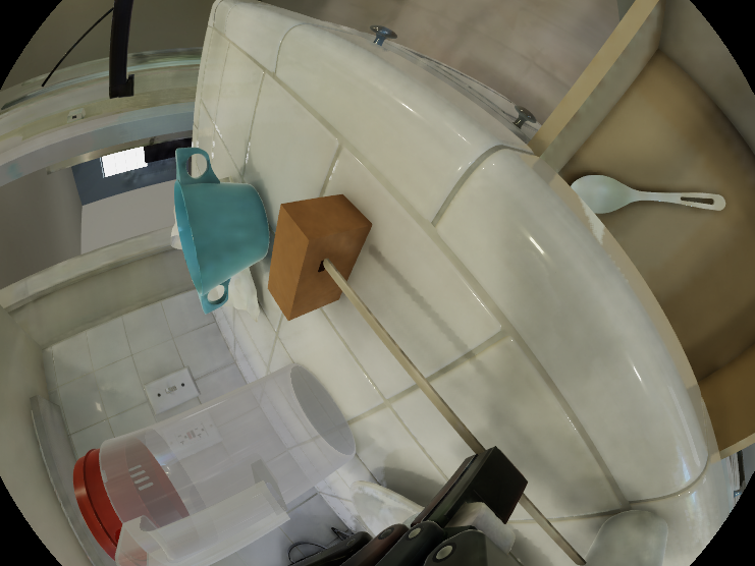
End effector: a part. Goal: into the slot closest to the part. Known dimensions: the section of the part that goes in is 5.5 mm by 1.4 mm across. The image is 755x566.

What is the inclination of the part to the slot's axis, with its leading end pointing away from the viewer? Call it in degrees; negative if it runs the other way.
+1

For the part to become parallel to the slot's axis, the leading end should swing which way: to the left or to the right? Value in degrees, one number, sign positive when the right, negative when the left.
0

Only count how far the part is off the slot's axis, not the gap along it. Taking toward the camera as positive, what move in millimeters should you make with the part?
-8 mm

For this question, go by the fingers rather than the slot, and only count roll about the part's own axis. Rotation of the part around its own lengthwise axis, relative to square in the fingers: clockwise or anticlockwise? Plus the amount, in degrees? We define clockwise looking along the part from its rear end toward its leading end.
Unclear from this view: somewhere between 2° clockwise and 35° anticlockwise. A closer look or another angle would help.

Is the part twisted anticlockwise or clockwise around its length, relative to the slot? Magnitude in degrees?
Can't tell exactly from this view: probably between 14° clockwise and 24° anticlockwise. I'd look again from closer, or from another side.
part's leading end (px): x=324, y=260
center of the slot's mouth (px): x=322, y=265
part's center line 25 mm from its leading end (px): x=358, y=304
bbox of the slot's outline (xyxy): [317, 259, 327, 272]
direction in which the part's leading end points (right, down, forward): [-0.60, -0.71, 0.36]
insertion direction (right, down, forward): [-0.61, -0.71, 0.35]
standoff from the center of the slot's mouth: 3 mm
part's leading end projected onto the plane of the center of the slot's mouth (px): x=320, y=255
